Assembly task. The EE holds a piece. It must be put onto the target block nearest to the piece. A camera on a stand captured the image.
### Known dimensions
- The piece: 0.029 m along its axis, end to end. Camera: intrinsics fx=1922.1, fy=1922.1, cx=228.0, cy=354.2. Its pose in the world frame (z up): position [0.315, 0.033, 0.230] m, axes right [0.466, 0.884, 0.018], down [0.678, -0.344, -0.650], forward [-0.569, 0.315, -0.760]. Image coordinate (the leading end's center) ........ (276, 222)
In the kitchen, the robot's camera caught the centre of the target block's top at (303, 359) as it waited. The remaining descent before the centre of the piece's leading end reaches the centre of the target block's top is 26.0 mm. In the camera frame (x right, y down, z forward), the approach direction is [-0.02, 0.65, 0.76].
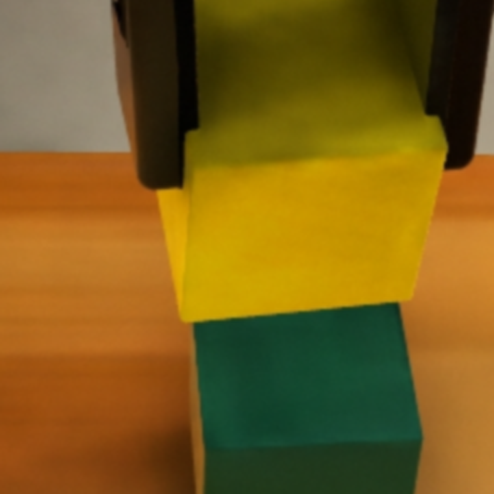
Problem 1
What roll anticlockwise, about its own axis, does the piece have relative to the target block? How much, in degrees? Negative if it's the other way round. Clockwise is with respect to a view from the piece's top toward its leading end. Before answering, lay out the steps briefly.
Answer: Across its leading end, its midline runs from (163, 232) to (388, 211)
Matched to the target block, that would run from (162, 223) to (389, 220)
So it's rolled about 5° anticlockwise
Answer: +5
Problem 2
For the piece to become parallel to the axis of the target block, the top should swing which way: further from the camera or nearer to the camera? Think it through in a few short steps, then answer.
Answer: If it were straight, the piece would be seen about 45° from end-on
It's seen about 39° from end-on
Its top leans 45 - 39 = 6° nearer to the camera, so its leading end points further from the camera
Answer: Further
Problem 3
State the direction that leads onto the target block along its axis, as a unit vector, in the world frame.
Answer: [0.00, 0.00, -1.00]
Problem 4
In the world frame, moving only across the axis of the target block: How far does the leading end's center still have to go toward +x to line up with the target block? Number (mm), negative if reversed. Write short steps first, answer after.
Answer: Move to the right ≈ 4.6 mm, along [0.52, 0.85, 0.00]
Move further from the camera ≈ -0.4 mm, along [-0.85, 0.52, 0.00]
x: 4.6 × 0.52 + -0.4 × -0.85 = 2.7 mm
Answer: +2.7
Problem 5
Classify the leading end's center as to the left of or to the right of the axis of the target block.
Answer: Left
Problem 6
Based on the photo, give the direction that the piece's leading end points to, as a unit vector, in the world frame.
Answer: [-0.11, 0.01, -0.99]
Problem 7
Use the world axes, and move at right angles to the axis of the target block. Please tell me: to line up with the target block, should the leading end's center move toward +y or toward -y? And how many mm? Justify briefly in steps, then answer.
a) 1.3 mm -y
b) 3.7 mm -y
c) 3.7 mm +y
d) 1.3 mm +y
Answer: Move to the right ≈ 4.6 mm, along [0.52, 0.85, 0.00]
Move further from the camera ≈ -0.4 mm, along [-0.85, 0.52, 0.00]
y: 4.6 × 0.85 + -0.4 × 0.52 = 3.7 mm
Answer: c
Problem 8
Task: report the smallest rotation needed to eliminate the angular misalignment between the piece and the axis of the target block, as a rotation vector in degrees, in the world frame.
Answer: [0, -7, 0]
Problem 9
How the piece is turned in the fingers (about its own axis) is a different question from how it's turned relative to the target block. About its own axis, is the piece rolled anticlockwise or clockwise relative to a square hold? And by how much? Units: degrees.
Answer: 0 degrees
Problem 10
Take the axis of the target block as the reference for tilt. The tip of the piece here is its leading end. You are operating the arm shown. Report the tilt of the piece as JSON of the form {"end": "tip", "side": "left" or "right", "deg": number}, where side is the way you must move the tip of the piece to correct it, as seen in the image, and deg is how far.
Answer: {"end": "tip", "side": "right", "deg": 3}
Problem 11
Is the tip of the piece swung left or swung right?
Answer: It's swung left.
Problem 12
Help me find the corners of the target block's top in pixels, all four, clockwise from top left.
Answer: (189, 284), (396, 275), (425, 439), (202, 450)
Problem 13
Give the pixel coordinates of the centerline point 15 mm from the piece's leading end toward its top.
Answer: (287, 144)
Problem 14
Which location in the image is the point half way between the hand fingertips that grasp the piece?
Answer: (287, 128)
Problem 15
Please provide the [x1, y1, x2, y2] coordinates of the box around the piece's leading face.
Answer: [147, 127, 412, 325]
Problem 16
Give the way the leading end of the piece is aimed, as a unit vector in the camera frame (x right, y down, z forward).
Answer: [-0.06, 0.57, 0.82]
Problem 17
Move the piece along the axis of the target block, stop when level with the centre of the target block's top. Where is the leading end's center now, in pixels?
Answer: (269, 355)
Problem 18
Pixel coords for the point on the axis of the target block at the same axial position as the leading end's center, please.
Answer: (313, 226)
